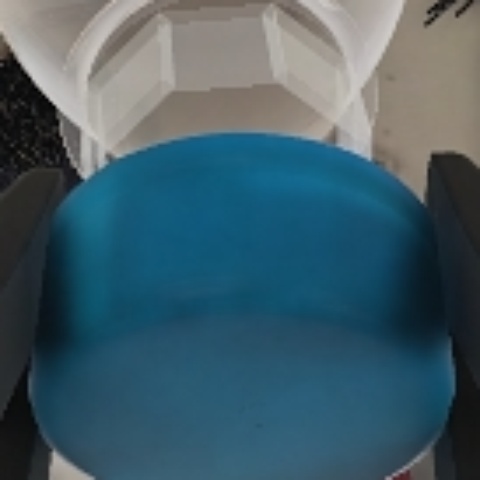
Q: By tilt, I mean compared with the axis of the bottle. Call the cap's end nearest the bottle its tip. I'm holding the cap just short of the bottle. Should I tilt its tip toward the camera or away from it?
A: Away from the camera.
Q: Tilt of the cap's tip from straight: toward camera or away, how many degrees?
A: Toward, 13°
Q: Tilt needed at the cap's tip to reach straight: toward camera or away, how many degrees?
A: Away, 13°
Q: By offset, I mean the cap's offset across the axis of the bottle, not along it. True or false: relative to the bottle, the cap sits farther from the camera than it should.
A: True
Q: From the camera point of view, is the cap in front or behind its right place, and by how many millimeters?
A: Behind, 1 mm
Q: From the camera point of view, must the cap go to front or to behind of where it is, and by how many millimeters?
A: To front, 1 mm
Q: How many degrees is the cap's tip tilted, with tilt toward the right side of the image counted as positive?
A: 6°
